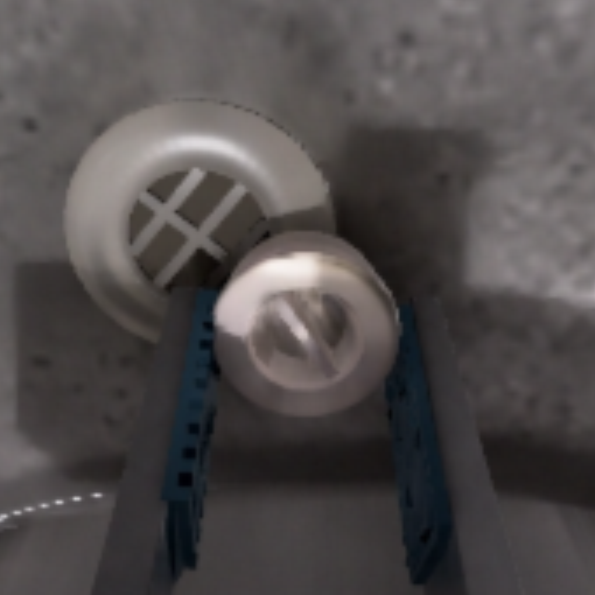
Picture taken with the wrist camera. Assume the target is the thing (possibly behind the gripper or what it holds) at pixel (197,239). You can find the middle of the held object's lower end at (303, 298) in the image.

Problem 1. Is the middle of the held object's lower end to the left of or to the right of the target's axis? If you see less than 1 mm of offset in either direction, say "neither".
Right

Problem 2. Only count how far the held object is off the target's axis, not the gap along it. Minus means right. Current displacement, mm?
-24.2 mm

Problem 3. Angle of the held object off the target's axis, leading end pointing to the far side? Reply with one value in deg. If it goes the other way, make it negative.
1

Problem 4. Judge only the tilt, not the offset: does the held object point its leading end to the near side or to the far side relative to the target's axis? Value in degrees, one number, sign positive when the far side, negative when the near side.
1

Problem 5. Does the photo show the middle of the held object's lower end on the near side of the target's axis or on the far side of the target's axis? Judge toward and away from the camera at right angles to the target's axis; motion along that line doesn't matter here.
Far side

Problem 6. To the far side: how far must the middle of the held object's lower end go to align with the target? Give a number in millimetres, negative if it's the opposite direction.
-8.9
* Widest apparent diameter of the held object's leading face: 151 px
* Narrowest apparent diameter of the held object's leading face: 135 px
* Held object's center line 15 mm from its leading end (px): (305, 336)
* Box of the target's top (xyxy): [69, 113, 326, 349]
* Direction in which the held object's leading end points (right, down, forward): [0.03, -0.30, 0.95]
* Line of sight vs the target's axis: 25 degrees
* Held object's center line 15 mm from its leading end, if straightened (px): (304, 337)
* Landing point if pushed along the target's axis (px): (303, 295)
